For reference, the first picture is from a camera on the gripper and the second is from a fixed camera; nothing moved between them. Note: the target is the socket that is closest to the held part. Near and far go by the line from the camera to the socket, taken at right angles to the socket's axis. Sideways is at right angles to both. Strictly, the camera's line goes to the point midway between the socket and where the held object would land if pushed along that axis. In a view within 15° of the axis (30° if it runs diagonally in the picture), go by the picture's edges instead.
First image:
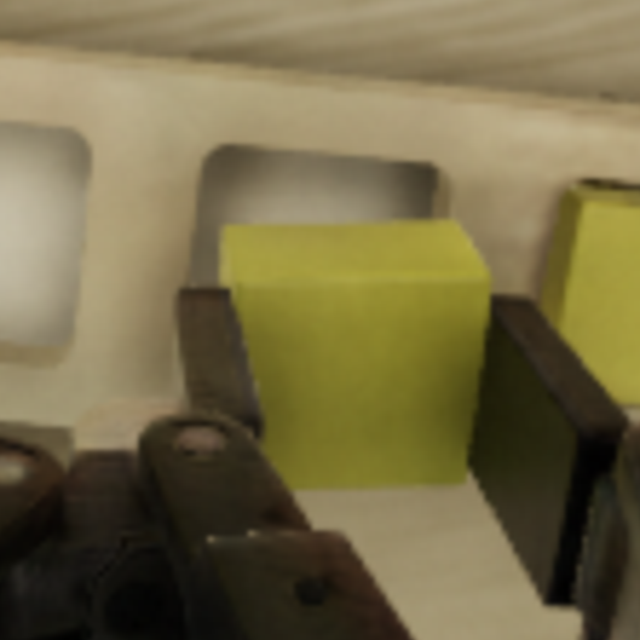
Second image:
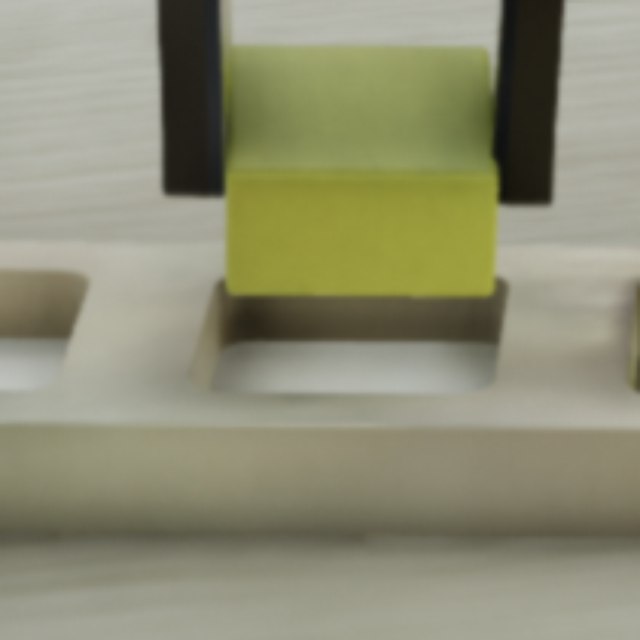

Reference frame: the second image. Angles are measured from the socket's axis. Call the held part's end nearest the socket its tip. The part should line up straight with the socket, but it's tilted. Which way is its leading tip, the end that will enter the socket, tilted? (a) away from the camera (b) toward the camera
a
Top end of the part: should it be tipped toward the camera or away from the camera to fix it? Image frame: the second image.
away
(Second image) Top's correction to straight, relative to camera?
9° away from the camera.
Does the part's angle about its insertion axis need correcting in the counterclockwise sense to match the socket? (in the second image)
No.
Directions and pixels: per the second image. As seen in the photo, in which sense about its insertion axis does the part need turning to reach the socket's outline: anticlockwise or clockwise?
clockwise
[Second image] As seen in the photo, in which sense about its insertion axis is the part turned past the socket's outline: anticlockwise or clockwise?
anticlockwise
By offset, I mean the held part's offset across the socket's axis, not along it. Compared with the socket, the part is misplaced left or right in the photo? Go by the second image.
Right
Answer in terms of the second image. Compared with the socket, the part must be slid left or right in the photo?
Left
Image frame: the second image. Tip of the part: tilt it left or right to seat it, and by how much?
Right by 3°
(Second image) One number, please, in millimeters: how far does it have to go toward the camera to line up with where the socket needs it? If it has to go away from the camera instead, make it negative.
-2.5 mm
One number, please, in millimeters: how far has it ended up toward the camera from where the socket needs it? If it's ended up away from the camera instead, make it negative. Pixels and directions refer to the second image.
+2.5 mm
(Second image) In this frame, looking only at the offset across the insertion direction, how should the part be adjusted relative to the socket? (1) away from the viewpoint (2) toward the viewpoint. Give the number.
1
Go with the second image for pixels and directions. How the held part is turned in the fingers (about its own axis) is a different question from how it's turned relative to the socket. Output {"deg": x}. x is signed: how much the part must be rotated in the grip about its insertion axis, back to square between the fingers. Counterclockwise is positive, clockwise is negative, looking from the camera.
{"deg": -2}
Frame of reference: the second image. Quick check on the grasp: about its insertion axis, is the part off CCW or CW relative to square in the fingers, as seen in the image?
CCW
